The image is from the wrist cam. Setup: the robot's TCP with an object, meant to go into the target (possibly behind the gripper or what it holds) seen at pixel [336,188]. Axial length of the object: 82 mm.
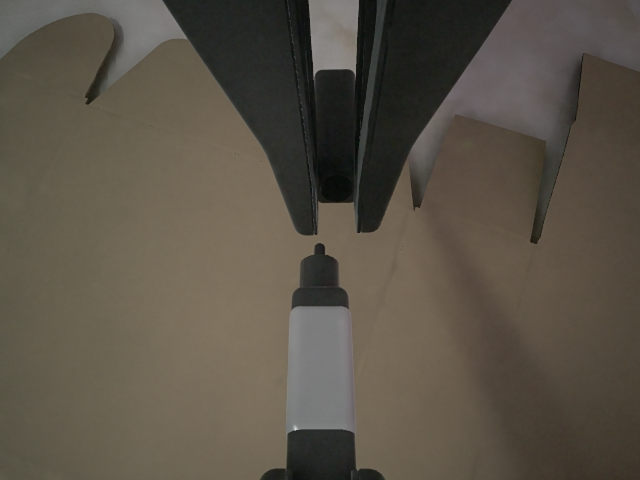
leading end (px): (319, 244)
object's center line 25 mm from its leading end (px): (320, 332)
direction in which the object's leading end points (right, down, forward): [-0.01, -0.77, 0.64]
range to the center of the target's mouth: 15.4 cm
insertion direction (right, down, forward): [0.00, -0.84, 0.54]
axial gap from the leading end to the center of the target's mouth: 20.2 mm
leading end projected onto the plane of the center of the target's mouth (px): (319, 180)
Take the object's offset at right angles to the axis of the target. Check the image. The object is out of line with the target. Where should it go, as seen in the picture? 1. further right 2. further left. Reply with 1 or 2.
1
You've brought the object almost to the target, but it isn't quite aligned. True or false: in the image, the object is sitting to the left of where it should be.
True
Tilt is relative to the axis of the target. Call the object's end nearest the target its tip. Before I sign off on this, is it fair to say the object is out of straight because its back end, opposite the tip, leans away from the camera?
No
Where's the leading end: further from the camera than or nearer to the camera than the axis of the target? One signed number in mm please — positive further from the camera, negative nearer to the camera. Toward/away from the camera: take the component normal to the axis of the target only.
-3.7
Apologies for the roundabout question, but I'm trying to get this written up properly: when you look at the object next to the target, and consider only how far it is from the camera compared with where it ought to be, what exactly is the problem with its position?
It's too close to the camera
